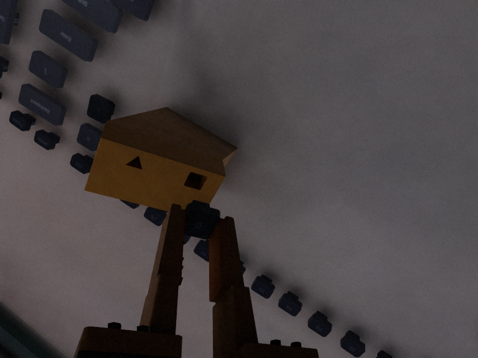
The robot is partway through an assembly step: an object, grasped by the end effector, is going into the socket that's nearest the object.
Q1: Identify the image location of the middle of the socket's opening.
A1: [195, 181]
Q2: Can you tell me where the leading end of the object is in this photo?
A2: [198, 208]
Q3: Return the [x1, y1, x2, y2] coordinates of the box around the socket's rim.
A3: [183, 171, 207, 190]
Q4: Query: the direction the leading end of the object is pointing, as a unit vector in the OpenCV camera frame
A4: [-0.14, -0.58, 0.80]
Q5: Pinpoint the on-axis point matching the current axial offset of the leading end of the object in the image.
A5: [197, 207]
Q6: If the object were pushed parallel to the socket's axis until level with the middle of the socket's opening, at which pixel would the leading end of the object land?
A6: [196, 182]
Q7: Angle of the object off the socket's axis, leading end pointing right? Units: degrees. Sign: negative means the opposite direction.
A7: 0
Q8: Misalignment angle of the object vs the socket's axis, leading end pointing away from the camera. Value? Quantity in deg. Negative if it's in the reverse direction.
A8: 2
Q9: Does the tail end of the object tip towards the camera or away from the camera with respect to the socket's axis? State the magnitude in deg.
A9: 2° towards
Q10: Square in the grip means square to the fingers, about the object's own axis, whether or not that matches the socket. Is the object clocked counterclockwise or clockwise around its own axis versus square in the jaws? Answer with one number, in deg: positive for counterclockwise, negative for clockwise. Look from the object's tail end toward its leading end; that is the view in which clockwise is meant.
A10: -2
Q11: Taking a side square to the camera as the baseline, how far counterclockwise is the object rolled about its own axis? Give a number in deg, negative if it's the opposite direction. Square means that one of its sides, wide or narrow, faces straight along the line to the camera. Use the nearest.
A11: -25
